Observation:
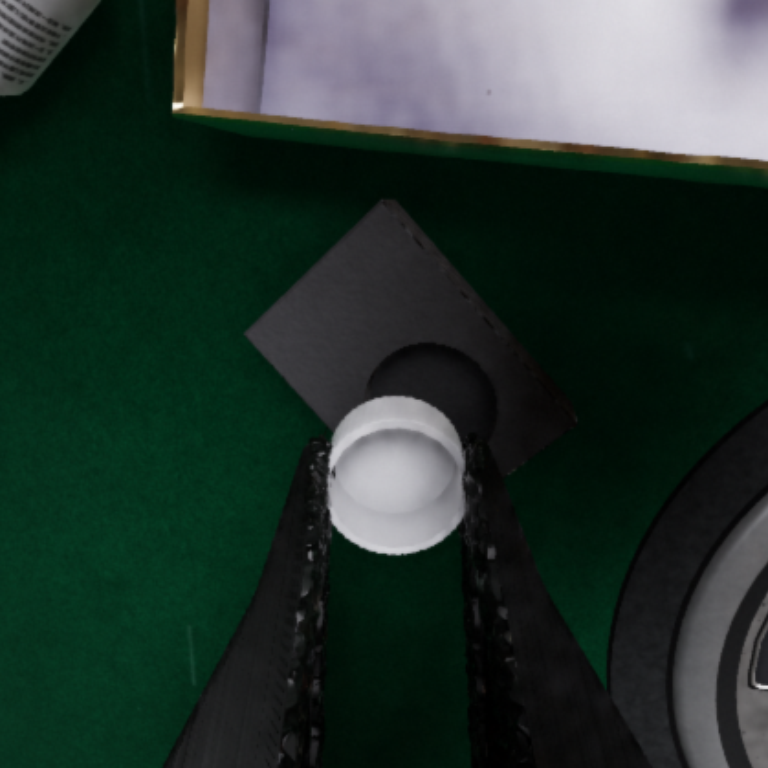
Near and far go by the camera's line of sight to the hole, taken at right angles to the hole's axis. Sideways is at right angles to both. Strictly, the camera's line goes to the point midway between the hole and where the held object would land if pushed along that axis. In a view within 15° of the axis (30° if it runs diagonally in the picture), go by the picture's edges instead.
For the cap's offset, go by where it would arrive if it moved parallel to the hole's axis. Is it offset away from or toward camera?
Away
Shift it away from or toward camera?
Toward
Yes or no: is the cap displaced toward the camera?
No
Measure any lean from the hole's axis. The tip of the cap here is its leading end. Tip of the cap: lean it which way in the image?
Right
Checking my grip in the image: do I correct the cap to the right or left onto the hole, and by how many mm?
Right, 2.8 mm
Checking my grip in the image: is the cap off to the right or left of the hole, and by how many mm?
Left, 2.8 mm
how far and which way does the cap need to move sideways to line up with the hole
2.8 mm right
